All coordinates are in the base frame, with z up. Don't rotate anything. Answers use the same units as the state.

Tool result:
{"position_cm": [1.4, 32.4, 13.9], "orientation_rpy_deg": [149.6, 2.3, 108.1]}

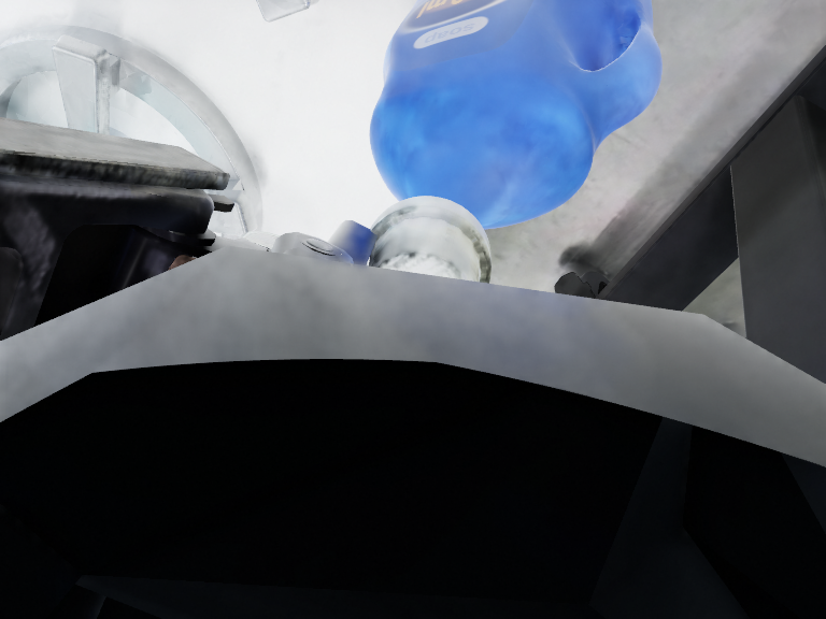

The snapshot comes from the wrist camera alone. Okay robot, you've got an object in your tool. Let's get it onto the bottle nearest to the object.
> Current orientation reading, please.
[149.6, 2.3, 108.1]
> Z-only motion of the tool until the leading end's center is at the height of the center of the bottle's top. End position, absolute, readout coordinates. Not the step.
[1.4, 32.4, 11.4]
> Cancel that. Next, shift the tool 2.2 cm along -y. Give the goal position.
[1.4, 30.2, 13.9]
